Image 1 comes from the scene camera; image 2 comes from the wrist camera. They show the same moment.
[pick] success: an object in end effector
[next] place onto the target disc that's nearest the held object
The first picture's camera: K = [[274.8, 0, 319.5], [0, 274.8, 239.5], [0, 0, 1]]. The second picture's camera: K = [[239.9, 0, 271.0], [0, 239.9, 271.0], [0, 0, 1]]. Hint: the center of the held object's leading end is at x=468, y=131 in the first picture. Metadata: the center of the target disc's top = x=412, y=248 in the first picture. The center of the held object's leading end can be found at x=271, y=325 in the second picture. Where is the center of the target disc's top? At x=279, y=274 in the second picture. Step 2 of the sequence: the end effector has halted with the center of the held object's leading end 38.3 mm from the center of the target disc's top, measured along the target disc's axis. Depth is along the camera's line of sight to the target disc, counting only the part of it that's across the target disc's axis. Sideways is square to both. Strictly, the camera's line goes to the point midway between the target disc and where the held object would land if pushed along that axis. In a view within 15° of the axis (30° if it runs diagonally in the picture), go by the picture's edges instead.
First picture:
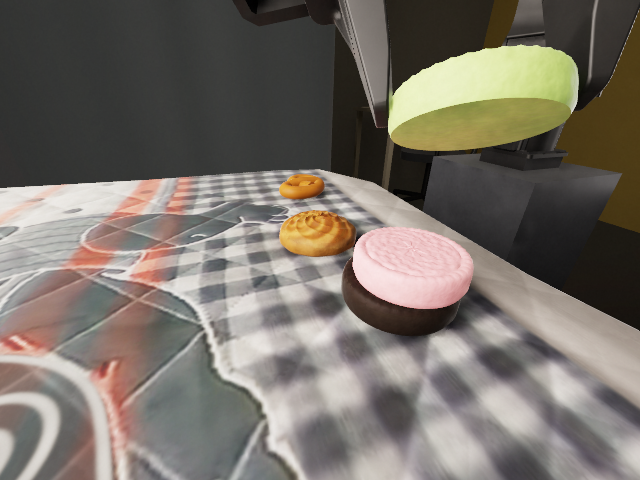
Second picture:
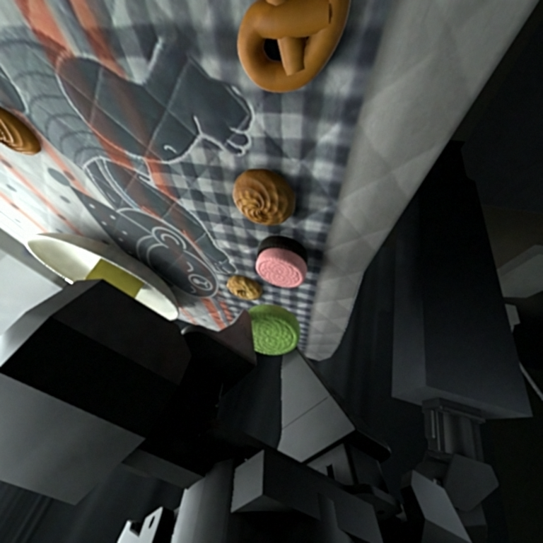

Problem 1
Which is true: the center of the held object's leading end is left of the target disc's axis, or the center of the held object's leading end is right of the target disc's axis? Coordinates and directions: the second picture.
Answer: right
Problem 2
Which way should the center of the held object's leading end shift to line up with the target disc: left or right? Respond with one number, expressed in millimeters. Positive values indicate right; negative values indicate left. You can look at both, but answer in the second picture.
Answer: -6
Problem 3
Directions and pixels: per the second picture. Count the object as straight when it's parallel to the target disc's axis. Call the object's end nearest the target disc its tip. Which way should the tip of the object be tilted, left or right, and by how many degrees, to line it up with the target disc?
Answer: Right, 4 degrees
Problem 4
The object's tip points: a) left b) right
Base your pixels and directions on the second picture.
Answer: a
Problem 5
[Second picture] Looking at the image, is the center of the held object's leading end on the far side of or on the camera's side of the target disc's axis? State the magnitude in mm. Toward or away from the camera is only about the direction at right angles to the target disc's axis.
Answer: 6 mm to the far side
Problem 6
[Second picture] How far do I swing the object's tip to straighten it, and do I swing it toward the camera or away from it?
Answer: 23°, toward the camera
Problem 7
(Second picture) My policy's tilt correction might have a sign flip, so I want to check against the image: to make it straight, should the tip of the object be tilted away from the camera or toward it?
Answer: The tip should be tilted toward the camera.
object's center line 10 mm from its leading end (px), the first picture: x=470, y=92
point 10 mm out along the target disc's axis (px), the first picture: x=417, y=221
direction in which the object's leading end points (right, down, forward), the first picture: [-0.01, 1.00, 0.07]
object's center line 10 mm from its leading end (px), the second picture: x=268, y=336
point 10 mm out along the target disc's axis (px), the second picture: x=275, y=285
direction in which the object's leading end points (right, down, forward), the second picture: [0.15, -0.56, 0.81]
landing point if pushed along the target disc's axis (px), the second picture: x=285, y=280
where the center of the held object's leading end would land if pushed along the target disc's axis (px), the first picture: x=437, y=256
